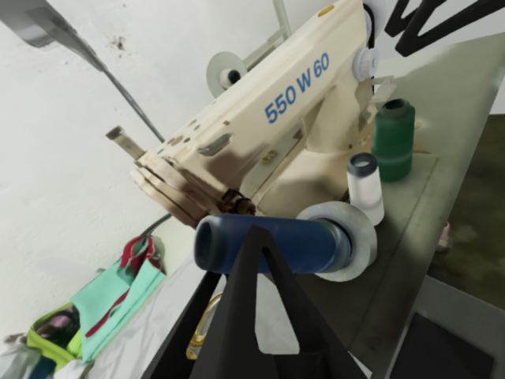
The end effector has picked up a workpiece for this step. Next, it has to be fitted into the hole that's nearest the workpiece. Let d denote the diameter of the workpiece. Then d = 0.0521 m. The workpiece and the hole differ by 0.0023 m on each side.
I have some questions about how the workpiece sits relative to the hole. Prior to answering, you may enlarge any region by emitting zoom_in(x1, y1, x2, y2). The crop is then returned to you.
zoom_in(140, 129, 390, 379)
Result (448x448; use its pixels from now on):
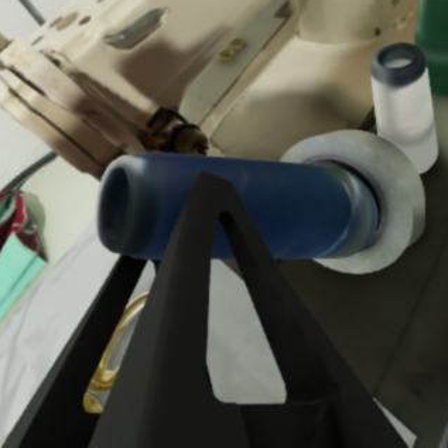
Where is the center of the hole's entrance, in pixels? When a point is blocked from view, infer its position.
[332, 203]
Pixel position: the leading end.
[338, 210]
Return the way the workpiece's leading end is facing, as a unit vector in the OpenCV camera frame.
[0.77, 0.21, 0.60]
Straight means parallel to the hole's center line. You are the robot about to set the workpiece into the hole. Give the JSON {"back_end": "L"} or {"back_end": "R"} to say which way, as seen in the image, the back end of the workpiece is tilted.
{"back_end": "L"}
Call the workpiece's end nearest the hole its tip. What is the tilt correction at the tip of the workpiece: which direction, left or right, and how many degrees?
Left, 10°
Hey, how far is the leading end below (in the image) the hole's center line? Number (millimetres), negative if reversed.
+1.1
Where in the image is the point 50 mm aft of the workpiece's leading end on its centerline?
[289, 208]
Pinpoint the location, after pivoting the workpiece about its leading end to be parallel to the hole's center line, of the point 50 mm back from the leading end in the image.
[302, 237]
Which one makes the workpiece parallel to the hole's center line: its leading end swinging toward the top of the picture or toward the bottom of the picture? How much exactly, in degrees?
Up, 14°
